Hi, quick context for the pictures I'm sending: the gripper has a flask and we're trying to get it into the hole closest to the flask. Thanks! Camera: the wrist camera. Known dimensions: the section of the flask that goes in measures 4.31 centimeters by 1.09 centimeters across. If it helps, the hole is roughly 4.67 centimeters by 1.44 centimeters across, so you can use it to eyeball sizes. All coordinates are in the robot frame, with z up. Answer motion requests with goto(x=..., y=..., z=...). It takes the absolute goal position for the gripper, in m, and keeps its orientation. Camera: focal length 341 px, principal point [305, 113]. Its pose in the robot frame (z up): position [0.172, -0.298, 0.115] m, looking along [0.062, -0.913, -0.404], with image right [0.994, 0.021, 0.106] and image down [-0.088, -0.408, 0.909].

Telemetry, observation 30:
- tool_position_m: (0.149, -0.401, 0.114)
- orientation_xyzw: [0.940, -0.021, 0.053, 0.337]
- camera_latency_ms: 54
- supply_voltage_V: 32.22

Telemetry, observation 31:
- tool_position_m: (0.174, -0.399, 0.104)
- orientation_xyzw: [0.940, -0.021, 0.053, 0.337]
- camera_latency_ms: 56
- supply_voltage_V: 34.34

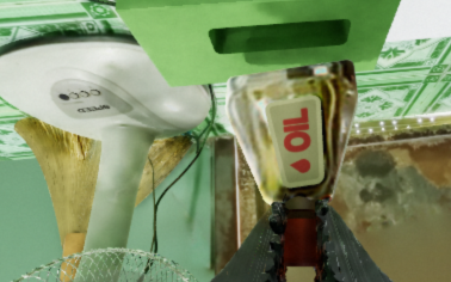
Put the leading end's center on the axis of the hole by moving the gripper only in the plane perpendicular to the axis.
goto(x=0.172, y=-0.393, z=0.104)

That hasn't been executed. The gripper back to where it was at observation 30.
goto(x=0.149, y=-0.401, z=0.114)
